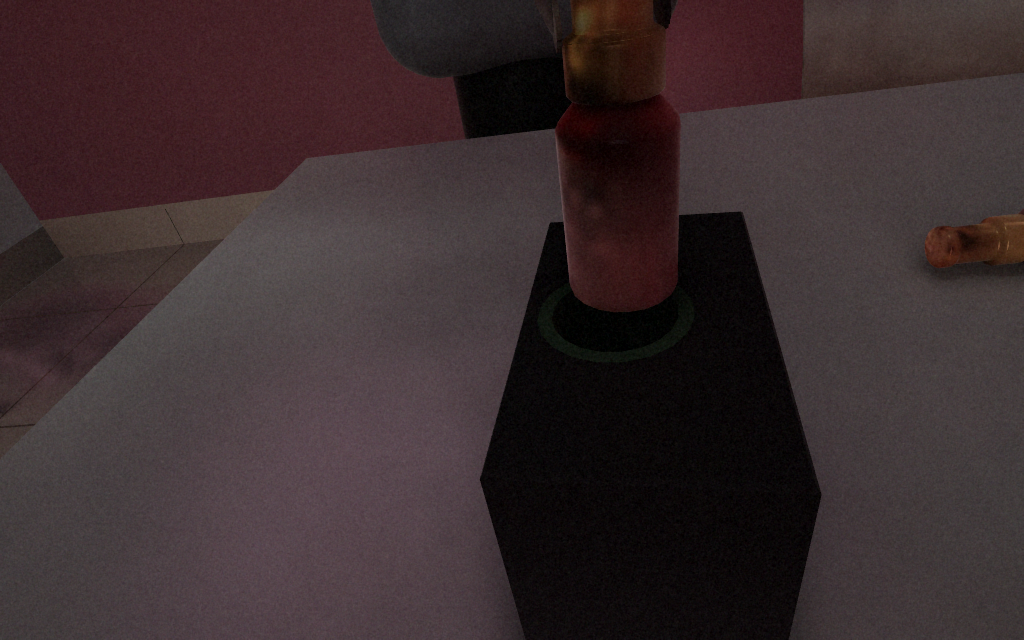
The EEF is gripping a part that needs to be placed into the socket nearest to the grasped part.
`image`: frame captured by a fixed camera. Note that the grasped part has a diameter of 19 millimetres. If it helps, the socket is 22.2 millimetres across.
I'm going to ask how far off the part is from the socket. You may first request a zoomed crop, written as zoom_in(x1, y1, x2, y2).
zoom_in(350, 0, 910, 560)
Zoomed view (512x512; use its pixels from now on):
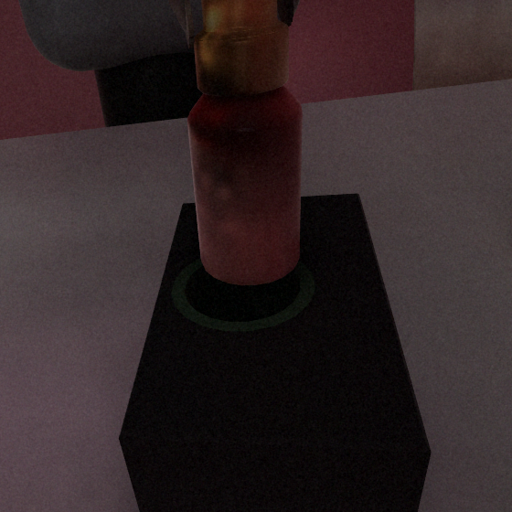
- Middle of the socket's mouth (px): (241, 285)
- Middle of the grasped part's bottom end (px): (249, 264)
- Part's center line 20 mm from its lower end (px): (246, 168)
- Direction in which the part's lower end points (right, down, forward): [0.14, 0.82, 0.55]
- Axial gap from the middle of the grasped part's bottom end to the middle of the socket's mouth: 2 mm
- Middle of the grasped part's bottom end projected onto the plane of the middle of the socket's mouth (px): (250, 272)
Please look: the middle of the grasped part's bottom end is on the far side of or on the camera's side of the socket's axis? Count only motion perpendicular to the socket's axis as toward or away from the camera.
Far side
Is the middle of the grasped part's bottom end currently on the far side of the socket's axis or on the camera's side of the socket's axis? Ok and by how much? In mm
4 mm to the far side
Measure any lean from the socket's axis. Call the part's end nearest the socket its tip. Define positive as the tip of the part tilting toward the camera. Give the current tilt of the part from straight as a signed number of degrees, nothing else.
1.7
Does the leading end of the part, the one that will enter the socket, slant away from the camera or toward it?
toward
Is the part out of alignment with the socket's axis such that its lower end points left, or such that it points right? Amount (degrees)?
0.9° left
